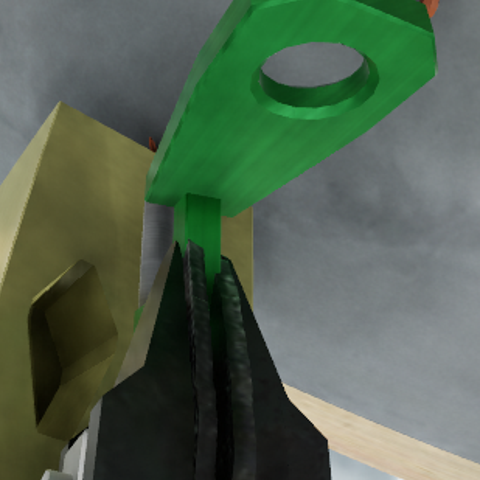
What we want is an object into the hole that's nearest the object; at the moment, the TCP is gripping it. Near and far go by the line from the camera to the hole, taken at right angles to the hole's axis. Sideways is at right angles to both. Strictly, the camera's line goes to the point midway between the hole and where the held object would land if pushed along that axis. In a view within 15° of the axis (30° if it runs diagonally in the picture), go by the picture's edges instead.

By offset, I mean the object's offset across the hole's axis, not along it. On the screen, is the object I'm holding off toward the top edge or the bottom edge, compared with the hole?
top

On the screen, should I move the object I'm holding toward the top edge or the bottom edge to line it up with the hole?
bottom

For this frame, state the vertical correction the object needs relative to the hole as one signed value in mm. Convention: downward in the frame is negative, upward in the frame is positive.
-4.2 mm

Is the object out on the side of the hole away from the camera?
Yes

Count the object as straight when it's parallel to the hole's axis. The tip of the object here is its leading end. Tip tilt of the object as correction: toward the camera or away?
As correction, the tip should be tilted 19.4° toward the camera.
